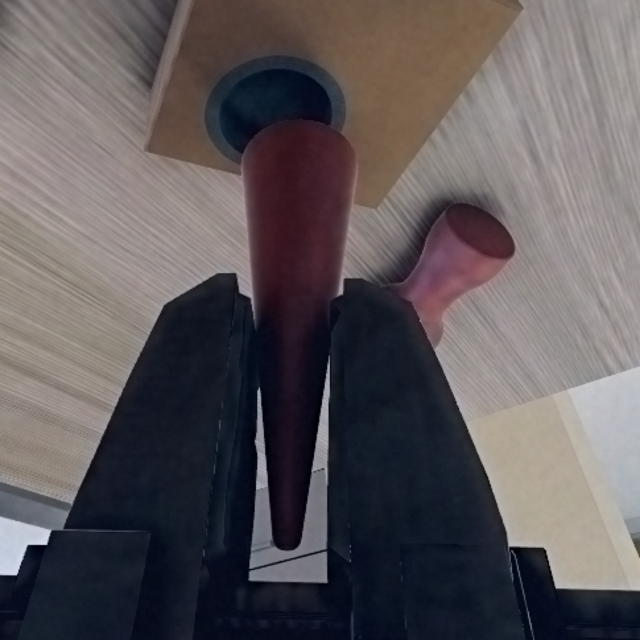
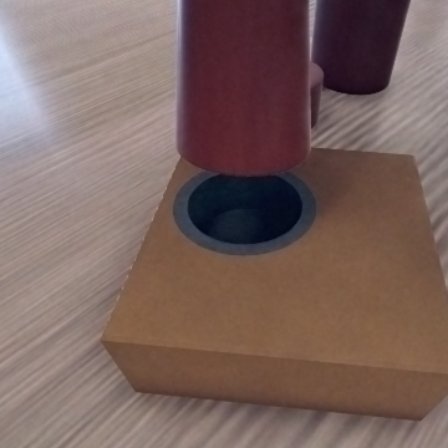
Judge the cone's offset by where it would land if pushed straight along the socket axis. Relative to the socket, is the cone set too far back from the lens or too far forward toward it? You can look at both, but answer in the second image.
Too far forward toward the lens, 4 mm.
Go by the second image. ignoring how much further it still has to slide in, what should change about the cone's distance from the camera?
make it farther
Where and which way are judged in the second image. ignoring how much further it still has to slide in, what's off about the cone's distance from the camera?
it's too close
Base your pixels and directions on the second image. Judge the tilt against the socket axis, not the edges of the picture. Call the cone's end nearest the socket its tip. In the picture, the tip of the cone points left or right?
left
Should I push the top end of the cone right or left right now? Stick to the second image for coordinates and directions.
Left
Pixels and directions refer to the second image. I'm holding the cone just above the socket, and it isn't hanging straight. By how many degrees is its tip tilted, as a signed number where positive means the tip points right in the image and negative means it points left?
-2°
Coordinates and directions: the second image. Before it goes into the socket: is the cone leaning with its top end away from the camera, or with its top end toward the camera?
away
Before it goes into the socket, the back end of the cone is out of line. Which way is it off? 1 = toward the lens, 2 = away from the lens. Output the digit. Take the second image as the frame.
2
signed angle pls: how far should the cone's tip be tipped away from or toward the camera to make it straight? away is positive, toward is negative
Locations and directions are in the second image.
+7°
